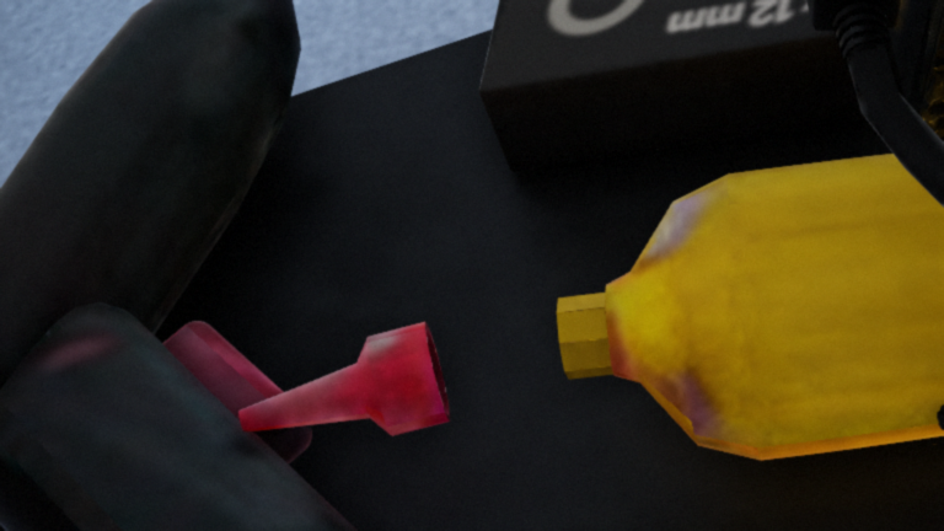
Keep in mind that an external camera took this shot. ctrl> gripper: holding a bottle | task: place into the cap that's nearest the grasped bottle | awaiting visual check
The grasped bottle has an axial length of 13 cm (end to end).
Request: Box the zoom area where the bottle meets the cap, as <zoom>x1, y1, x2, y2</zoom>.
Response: <zoom>390, 41, 880, 531</zoom>
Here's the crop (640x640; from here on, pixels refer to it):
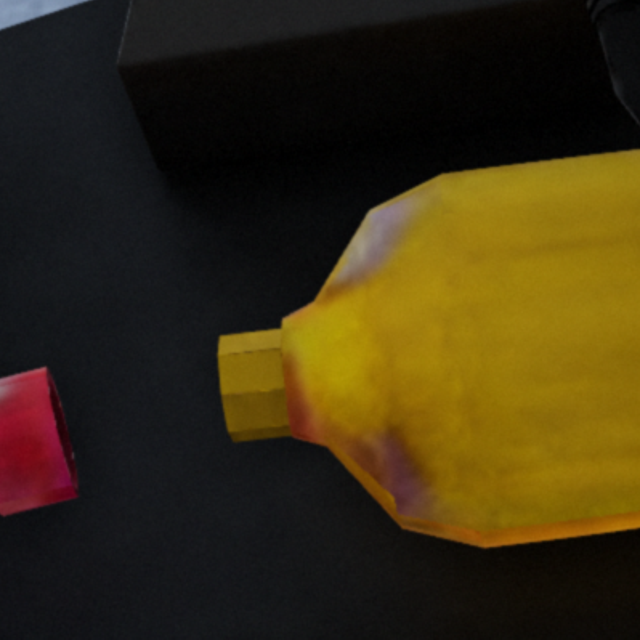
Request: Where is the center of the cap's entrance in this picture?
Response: (61, 432)
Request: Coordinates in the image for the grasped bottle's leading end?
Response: (226, 389)
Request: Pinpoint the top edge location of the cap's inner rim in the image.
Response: (48, 375)
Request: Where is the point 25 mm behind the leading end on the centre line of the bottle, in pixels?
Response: (400, 368)
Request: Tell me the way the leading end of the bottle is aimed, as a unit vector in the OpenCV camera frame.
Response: [-0.98, 0.12, 0.15]
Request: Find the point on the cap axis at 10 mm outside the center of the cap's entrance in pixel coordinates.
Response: (129, 417)
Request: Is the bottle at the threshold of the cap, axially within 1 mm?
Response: no
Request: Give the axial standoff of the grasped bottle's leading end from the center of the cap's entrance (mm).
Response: 24.6
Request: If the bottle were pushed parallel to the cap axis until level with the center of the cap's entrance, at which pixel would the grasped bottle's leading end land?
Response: (59, 427)
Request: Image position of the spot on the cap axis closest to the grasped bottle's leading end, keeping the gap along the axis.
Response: (228, 394)
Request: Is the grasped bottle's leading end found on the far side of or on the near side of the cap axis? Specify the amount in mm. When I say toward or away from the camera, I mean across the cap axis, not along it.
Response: Can't tell exactly from this view: probably between 12.0 mm to the near side and 0.0 mm. I'd look again from closer, or from another side.
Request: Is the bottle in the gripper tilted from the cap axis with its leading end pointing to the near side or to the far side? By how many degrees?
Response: 5° to the far side
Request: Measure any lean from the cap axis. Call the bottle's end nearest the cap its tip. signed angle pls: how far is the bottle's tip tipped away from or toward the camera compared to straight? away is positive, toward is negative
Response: +5°
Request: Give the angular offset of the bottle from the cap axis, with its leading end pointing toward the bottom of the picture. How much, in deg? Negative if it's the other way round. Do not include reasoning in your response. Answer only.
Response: -6
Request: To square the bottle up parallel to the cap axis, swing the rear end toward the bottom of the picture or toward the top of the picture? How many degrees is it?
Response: 6° up
